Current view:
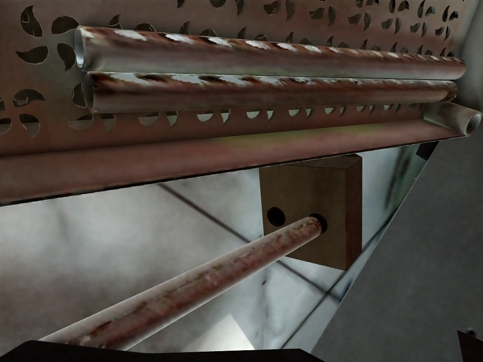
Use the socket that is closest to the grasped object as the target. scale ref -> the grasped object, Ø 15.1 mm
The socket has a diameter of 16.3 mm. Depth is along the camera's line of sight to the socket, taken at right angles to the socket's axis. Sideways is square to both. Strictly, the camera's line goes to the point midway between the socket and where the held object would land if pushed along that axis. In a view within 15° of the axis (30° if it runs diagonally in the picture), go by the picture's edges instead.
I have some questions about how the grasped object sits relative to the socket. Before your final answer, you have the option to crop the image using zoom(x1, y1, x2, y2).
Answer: zoom(250, 170, 350, 270)
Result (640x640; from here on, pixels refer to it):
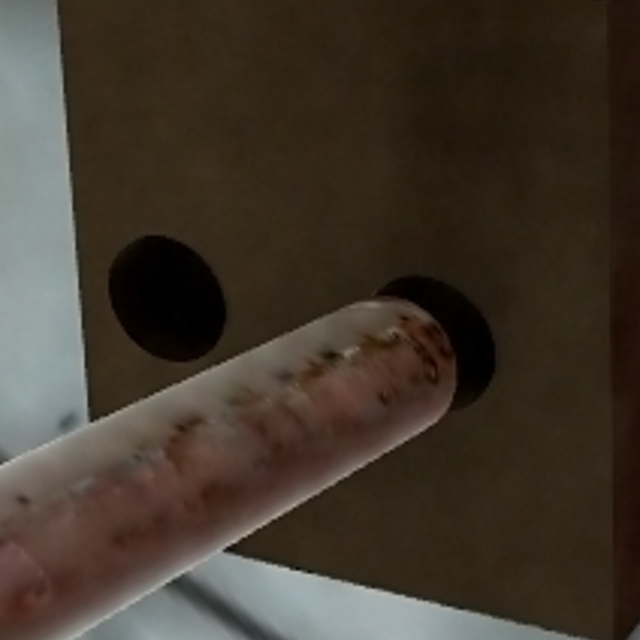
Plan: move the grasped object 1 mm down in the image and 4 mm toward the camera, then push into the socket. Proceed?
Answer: No. That move goes the wrong way. Tilt the grasped object's rear end 6° down in the image and 8° away from the camera, pivoting on its leading end. Move the grasped object 1 mm down in the image and 4 mm away from the camera. Then guide it straight in.
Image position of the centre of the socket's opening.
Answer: (426, 344)
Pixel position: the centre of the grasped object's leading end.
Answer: (391, 364)
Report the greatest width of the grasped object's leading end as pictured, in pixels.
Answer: 144 px
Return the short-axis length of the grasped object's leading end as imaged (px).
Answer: 125 px
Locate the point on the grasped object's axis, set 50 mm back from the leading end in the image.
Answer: (162, 484)
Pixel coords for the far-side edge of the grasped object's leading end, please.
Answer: (343, 404)
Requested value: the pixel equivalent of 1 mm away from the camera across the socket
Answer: 7.4
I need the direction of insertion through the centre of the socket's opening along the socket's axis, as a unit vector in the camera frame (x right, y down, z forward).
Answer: [0.58, -0.28, 0.77]
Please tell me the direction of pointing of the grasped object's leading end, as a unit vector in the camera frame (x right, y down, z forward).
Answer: [0.56, -0.12, 0.82]
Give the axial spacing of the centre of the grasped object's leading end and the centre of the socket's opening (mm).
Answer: 13 mm
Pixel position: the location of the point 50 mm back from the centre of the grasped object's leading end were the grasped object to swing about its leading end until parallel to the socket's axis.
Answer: (153, 569)
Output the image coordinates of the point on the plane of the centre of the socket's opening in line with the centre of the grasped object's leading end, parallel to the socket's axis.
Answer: (442, 321)
